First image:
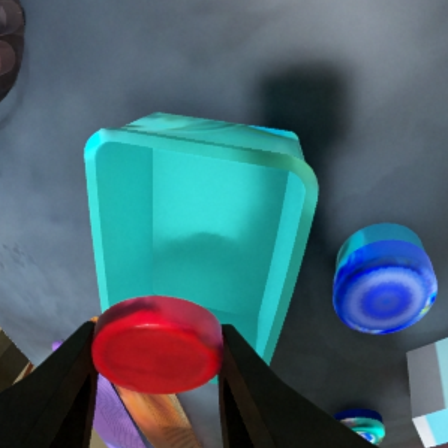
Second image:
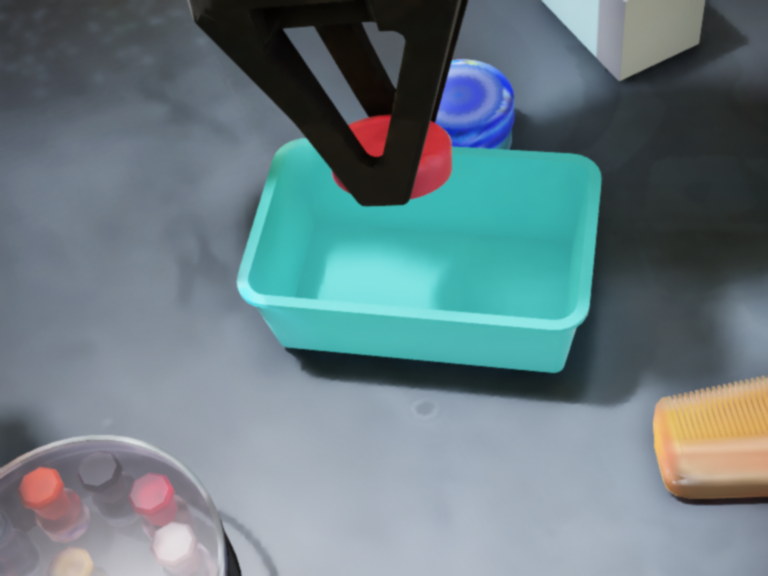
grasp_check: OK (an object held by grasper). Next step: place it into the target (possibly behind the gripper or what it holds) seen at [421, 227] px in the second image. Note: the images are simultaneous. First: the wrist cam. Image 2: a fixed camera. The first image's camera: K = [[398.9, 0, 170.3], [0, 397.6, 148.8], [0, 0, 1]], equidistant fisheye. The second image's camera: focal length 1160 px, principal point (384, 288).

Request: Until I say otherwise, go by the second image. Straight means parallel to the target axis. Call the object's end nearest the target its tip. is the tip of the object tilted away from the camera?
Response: no
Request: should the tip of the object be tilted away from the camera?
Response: yes
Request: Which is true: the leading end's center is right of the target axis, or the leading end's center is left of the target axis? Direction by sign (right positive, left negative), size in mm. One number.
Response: -6.2
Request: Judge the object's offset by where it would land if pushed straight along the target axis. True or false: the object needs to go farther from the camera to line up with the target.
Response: False
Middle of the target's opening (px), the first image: (186, 289)
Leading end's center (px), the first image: (158, 336)
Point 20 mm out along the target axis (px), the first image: (167, 333)
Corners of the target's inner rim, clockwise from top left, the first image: (93, 137), (309, 172), (252, 387), (114, 350)
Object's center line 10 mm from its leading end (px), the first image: (157, 365)
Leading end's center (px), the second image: (391, 170)
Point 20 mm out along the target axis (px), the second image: (415, 185)
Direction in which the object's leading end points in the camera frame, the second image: [0.04, 0.81, 0.59]
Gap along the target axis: 26.7 mm
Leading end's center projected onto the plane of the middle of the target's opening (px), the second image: (401, 226)
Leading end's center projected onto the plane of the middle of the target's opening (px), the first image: (186, 276)
